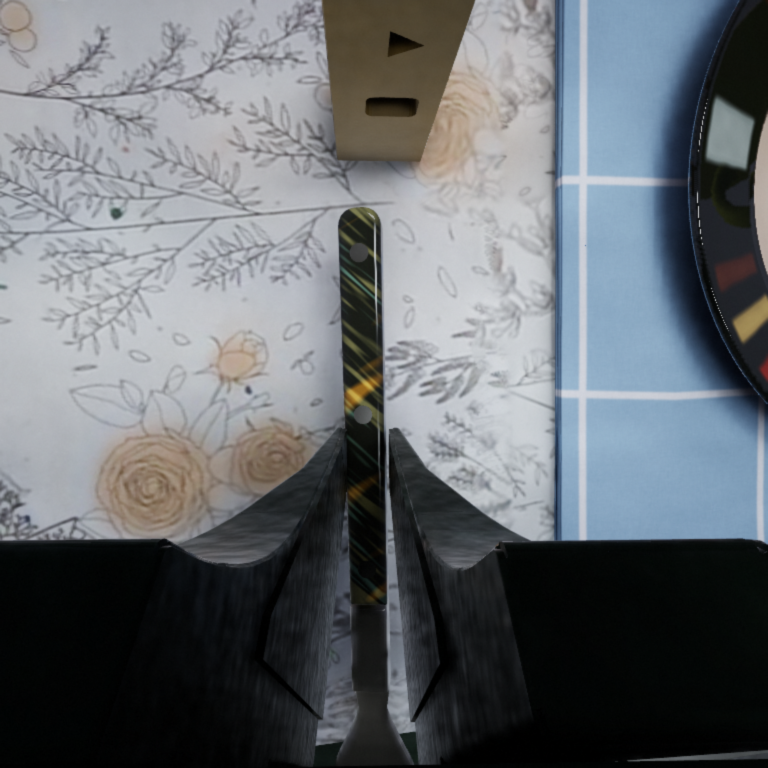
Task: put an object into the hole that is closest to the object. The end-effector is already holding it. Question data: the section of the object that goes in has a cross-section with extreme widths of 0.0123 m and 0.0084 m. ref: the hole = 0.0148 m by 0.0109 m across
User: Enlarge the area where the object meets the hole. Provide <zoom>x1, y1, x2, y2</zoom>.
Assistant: <zoom>170, 40, 540, 410</zoom>
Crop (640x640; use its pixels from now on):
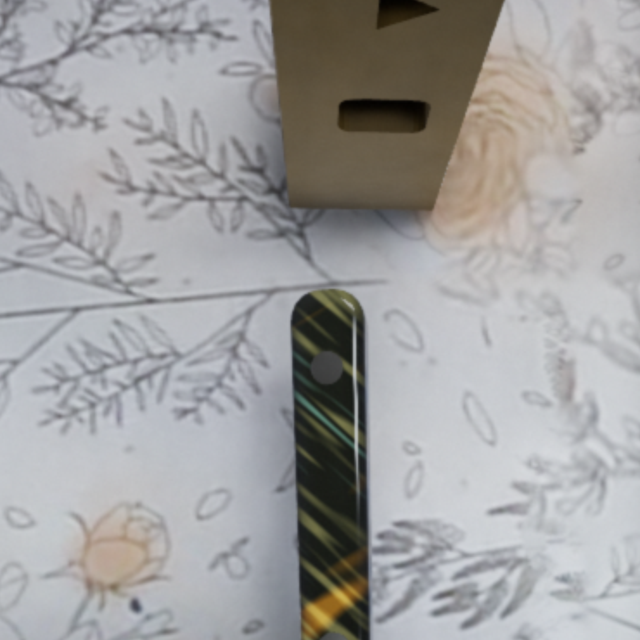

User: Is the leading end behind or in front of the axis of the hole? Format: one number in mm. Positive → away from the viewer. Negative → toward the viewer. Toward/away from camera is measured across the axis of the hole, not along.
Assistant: 0

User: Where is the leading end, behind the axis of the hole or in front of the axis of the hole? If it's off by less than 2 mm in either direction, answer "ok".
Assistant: ok

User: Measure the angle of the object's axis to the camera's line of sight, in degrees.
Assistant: 74 deg

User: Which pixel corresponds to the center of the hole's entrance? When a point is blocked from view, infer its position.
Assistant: [383, 116]

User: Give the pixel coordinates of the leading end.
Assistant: [328, 293]

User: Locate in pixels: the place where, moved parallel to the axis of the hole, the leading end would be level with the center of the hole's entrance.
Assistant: [327, 117]

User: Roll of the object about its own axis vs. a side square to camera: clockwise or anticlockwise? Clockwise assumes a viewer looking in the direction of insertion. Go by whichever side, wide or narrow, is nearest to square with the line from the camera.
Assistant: Anticlockwise

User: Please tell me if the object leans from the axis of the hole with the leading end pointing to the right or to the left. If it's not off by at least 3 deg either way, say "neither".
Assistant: neither

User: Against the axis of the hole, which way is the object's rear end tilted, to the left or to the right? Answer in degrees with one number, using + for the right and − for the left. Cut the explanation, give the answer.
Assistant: +1

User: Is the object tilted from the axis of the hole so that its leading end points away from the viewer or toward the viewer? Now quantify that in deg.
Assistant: 0 deg

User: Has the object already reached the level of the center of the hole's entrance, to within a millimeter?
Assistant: No

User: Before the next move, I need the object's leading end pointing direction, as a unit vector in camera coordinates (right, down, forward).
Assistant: [-0.02, -1.00, -0.07]

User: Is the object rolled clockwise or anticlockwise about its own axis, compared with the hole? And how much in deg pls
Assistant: Anticlockwise, 10 deg

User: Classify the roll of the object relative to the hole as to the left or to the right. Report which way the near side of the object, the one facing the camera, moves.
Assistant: Left

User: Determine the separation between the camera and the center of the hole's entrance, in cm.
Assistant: 16.0 cm

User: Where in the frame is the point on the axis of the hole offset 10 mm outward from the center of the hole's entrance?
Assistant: [383, 179]

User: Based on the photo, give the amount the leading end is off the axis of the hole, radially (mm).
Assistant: 9 mm
